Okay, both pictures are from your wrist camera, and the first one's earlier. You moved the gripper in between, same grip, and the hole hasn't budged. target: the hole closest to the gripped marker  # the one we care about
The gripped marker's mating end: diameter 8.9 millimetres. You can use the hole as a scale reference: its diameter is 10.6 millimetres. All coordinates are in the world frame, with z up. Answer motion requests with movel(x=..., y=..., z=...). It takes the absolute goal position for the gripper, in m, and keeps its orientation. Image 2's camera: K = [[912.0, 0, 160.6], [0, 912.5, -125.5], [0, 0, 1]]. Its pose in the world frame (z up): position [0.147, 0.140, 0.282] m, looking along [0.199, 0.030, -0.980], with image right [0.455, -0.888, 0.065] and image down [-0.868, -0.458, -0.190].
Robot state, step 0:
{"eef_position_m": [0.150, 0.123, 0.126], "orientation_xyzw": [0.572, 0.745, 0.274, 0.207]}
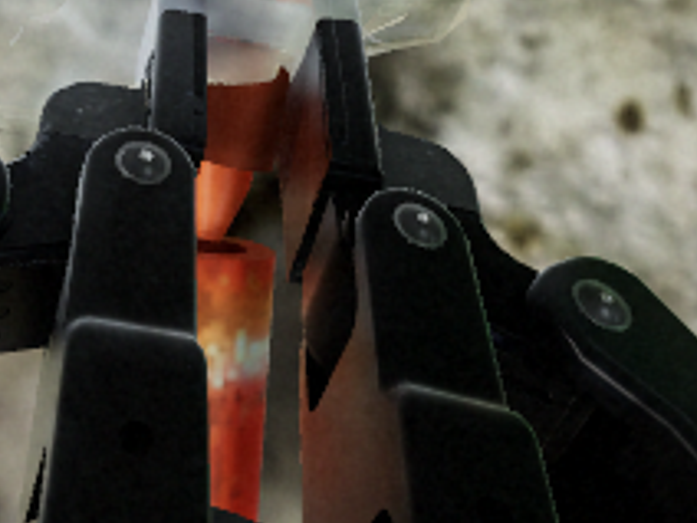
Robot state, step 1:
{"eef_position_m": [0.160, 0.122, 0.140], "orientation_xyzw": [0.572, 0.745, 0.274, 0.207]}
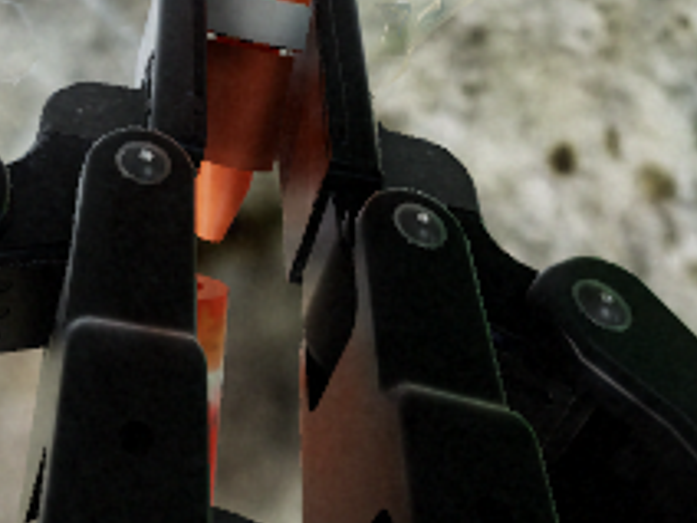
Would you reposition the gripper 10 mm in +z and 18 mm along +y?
movel(x=0.160, y=0.140, z=0.150)
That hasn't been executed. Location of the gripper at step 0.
[0.150, 0.123, 0.126]
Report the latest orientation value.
[0.572, 0.745, 0.274, 0.207]
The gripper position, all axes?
[0.160, 0.122, 0.140]
